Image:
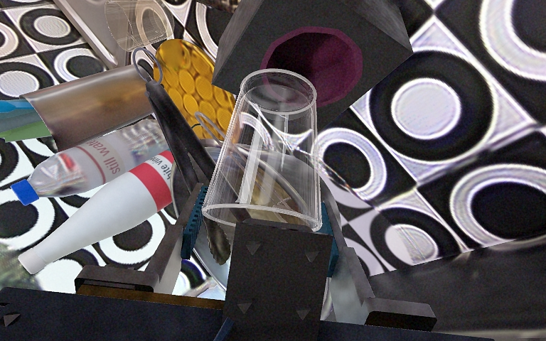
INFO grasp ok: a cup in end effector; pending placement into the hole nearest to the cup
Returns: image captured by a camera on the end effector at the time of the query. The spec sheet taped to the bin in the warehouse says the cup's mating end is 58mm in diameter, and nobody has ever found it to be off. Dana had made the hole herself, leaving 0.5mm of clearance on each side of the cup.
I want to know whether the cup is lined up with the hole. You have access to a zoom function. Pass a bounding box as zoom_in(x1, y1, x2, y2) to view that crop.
zoom_in(110, 0, 410, 300)
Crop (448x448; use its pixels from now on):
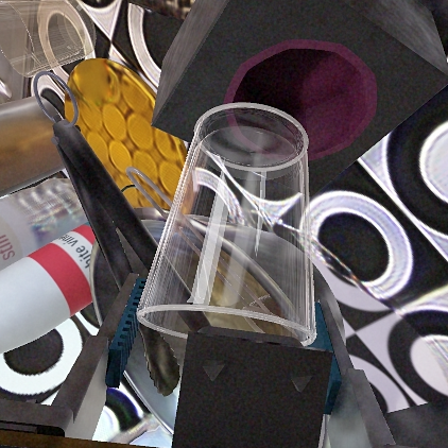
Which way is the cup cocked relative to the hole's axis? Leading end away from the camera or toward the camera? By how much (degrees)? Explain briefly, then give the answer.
If it were straight, the cup would be seen about 44° from end-on
It's seen about 56° from end-on
Its rear end leans 56 - 44 = 12° away from the camera, so its leading end points toward the camera
Answer: Toward, 12°
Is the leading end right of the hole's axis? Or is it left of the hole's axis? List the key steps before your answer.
Leading end at (251, 139), hole at (299, 108)
Gap along the axis ≈ 6.5 mm
Pushed straight in, it lands at (251, 128)
Its miss has a component of 48.7 px left
Scale that way ≈ 2.22 px/mm
Offset = 48.7 / 2.22 = 21.9 mm
Answer: Left
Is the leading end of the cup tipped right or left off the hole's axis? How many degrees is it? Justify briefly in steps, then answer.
Leading end at (251, 139)
50 mm back along its center line: (237, 240)
If it were straight, that would be at (248, 229)
The difference has a component of 13.0 px left
At about 2.44 px/mm, that's 13.0 / 2.44 = 5.3 mm
Its rear end leans asin(5.3 / 50) = 6° that way, so its leading end points right
Answer: Right, 6°
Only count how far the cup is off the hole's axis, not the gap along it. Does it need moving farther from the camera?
No.
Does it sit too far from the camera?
Yes.
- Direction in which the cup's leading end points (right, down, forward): [0.12, -0.93, 0.34]
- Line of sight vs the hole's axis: 41°
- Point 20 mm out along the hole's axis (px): (301, 141)
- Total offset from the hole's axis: 24.4 mm
